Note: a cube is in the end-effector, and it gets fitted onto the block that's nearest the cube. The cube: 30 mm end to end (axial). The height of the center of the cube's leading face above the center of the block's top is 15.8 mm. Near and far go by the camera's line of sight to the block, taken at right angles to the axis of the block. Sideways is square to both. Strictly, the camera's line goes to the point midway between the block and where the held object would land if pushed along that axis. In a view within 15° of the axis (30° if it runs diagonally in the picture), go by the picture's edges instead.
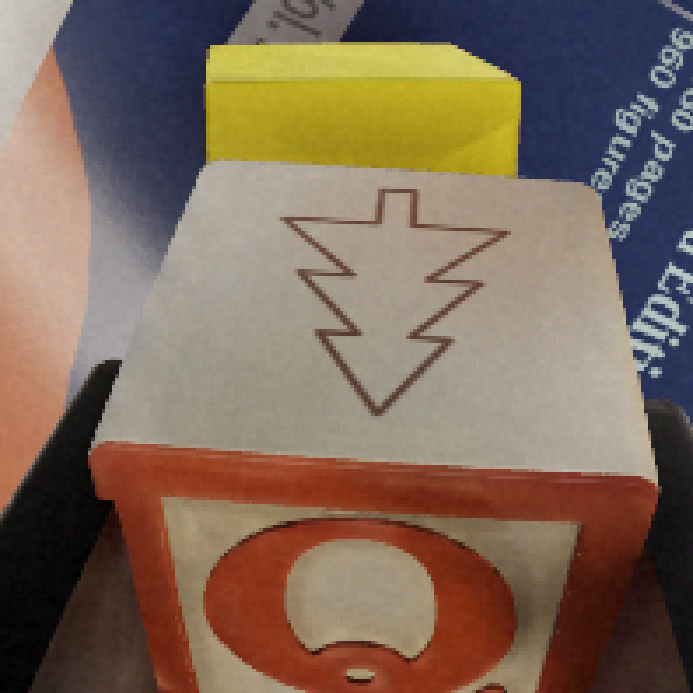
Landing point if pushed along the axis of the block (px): [364, 263]
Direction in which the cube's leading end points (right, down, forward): [0.04, -0.60, 0.80]
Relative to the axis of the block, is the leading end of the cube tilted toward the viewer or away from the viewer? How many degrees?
10° toward
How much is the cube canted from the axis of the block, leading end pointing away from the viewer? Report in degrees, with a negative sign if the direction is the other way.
-10
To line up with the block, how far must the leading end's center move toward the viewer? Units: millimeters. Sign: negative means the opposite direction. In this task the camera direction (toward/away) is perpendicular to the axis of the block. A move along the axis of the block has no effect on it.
2.2
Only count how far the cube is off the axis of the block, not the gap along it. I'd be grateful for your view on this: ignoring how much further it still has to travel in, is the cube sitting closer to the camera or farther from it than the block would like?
farther
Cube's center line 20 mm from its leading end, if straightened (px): [445, 440]
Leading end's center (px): [392, 324]
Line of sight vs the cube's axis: 38°
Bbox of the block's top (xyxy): [203, 78, 524, 392]
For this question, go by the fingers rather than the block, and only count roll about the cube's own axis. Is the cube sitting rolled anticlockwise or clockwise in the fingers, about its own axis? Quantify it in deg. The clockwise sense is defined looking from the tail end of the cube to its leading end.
1° anticlockwise
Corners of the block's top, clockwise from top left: [203, 80], [524, 78], [506, 376], [215, 392]
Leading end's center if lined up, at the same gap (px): [394, 295]
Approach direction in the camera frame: [-0.19, -0.36, 0.92]
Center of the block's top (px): [365, 238]
